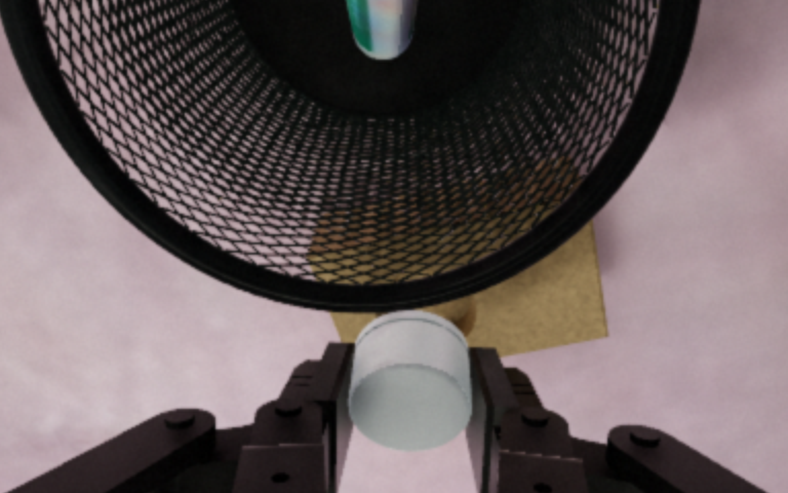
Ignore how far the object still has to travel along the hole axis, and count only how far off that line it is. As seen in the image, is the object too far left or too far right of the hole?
Too far left
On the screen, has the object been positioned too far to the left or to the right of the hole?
It has been positioned too far to the left.
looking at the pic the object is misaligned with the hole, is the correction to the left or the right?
to the right
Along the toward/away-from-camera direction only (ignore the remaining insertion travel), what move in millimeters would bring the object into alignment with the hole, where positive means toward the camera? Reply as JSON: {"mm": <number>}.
{"mm": -5.9}
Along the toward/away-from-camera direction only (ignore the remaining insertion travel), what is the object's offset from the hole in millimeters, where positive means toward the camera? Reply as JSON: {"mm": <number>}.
{"mm": 5.9}
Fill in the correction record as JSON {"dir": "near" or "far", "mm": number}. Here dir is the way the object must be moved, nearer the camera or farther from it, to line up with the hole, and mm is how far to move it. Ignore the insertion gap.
{"dir": "far", "mm": 5.9}
